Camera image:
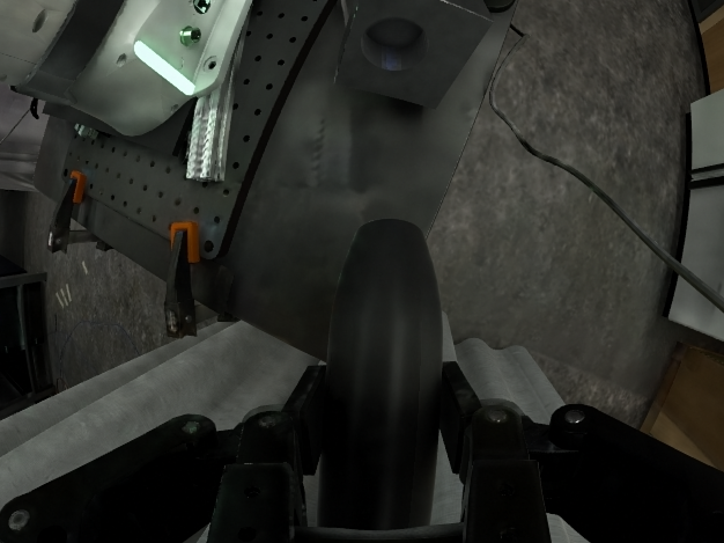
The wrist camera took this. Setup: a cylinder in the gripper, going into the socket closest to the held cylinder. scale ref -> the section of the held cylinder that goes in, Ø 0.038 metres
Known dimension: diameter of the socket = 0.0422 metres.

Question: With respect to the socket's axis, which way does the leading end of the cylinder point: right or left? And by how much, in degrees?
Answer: right, 1°
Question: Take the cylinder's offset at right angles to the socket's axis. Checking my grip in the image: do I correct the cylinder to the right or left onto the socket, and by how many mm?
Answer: Right, 3.6 mm
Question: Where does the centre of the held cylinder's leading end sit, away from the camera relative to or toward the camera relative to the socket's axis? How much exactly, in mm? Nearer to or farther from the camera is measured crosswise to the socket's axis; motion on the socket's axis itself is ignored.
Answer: toward, 7.3 mm
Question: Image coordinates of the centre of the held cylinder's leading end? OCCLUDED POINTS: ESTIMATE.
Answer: [389, 231]
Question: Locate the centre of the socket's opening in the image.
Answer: [394, 45]
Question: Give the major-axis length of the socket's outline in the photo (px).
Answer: 68 px
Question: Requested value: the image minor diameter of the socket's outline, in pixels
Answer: 53 px
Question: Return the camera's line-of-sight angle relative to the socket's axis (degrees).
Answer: 32°
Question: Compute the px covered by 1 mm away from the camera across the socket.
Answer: 1.3
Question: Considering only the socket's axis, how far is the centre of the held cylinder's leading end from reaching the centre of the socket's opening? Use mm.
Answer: 134.8 mm
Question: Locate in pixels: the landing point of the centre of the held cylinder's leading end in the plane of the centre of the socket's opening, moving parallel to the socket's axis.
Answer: [388, 35]
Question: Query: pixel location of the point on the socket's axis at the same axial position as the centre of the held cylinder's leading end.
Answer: [399, 239]
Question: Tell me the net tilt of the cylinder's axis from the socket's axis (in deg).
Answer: 1°
